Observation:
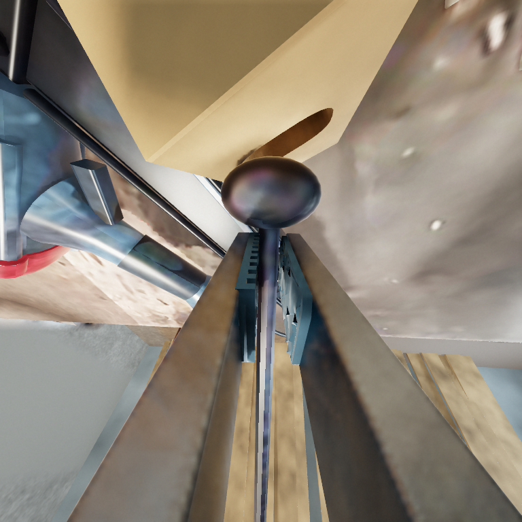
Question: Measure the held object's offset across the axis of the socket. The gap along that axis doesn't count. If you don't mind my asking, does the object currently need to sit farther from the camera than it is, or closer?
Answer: farther
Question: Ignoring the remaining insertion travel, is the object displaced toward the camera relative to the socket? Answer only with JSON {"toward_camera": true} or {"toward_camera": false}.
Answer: {"toward_camera": true}
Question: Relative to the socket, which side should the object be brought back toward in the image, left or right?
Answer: Right
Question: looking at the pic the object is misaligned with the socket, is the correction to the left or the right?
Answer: to the right
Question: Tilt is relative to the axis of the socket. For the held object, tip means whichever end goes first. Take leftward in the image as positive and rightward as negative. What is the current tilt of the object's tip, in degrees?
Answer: -24.8°
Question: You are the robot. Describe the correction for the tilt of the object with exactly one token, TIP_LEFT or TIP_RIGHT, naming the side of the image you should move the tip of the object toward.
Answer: TIP_LEFT
